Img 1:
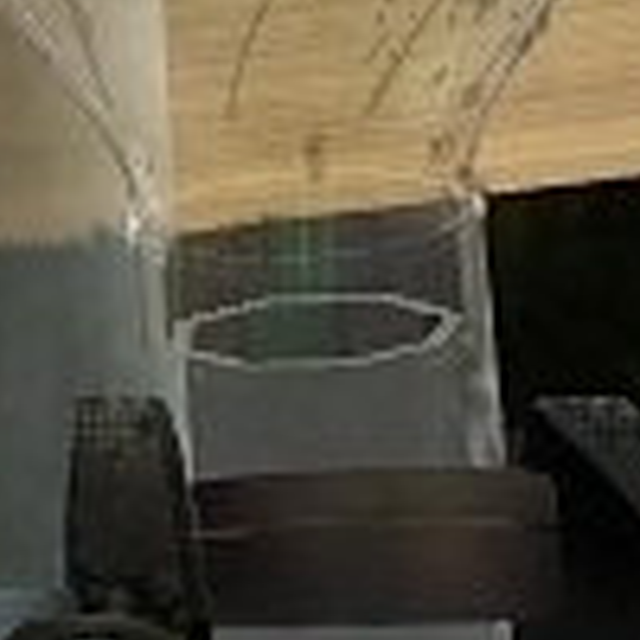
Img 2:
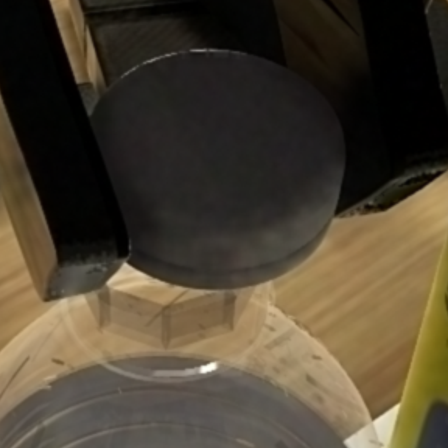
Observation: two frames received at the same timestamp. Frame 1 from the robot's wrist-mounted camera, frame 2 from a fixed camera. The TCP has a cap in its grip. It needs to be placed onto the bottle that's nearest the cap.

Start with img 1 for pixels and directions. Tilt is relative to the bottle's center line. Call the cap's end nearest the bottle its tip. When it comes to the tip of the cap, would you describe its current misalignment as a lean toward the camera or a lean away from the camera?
Toward
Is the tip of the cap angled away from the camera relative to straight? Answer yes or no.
no
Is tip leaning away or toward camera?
toward
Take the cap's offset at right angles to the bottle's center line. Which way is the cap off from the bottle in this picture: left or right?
right
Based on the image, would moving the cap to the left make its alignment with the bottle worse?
No
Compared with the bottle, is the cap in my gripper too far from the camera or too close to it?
It's too far from the camera.
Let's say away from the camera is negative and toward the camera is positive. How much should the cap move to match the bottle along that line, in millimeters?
+4 mm
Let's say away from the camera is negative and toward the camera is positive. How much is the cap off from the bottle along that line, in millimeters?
-4 mm
